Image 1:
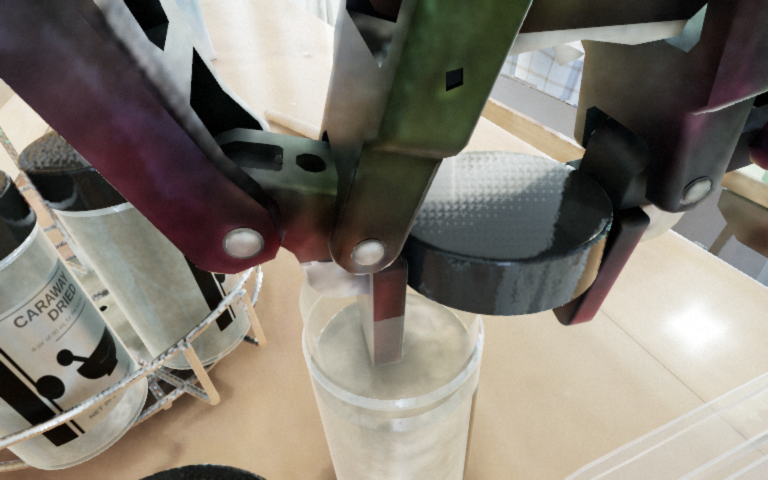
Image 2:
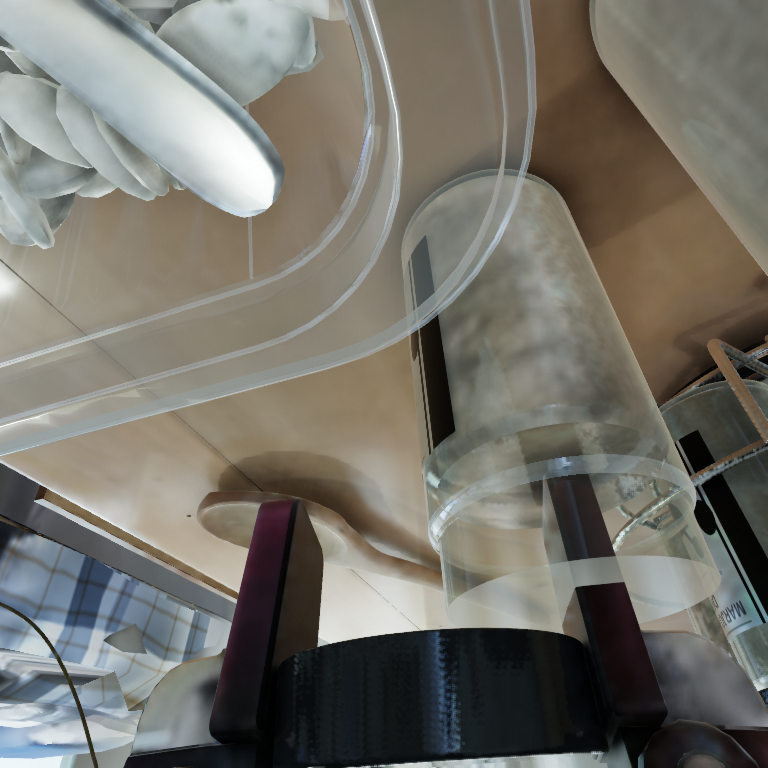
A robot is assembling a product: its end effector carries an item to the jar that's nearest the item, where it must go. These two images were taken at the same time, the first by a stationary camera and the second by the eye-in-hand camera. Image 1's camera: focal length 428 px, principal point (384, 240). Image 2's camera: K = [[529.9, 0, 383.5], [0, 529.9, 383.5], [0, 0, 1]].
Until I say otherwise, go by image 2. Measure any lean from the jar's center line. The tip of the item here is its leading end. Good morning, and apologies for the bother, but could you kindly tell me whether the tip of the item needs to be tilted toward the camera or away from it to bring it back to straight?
Away
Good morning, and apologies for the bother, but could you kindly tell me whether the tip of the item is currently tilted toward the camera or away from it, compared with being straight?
Toward
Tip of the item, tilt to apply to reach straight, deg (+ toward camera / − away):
-2°
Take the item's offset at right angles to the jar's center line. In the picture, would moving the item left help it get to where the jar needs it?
No
